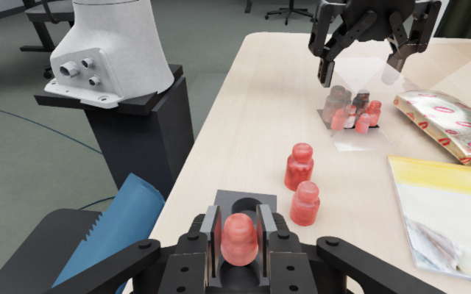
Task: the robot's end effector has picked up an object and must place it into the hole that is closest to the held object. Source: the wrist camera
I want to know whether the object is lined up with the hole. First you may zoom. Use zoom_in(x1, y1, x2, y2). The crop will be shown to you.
zoom_in(180, 184, 290, 294)
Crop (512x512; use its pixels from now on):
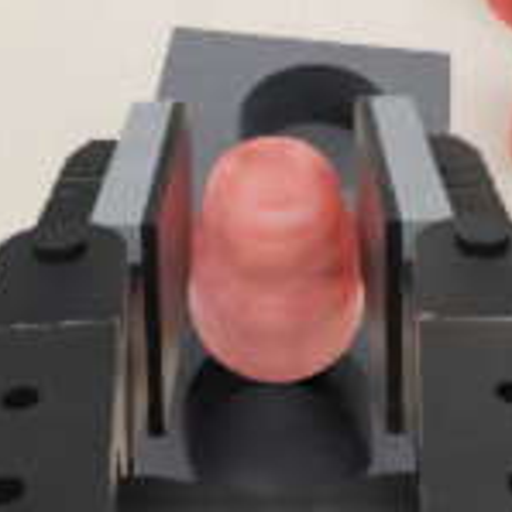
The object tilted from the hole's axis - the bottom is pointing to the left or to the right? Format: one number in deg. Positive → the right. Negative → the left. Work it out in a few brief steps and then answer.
Bottom at (276, 296)
20 mm back along its center line: (274, 222)
If it were straight, that would be at (276, 208)
The difference has a component of 2.0 px to the left
At about 8.18 px/mm, that's 2.0 / 8.18 = 0.2 mm
Its back end leans asin(0.2 / 20) = 1° that way, so its bottom points to the right
Answer: +1
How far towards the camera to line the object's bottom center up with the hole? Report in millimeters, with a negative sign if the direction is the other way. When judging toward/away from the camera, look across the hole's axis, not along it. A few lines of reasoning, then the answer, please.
Bottom at (276, 296), hole at (279, 418)
Gap along the axis ≈ 27.4 mm
Pushed straight in, it lands at (277, 397)
Its miss has a component of 20.4 px further from the camera
Scale that way ≈ 6.77 px/mm
Offset = 20.4 / 6.77 = 3.0 mm
Answer: +3.0
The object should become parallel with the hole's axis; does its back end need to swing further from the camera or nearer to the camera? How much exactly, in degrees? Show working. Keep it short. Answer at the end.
If it were straight, the object would be seen about 31° from end-on
It's seen about 25° from end-on
Its back end leans 31 - 25 = 6° nearer to the camera, so its bottom points further from the camera
Answer: 6° further
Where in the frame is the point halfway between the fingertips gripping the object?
(273, 196)
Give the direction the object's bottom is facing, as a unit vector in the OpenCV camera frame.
[0.03, 0.72, 0.69]
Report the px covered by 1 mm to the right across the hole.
6.9
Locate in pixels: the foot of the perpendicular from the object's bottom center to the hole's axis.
(278, 318)
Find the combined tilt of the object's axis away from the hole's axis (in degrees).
5
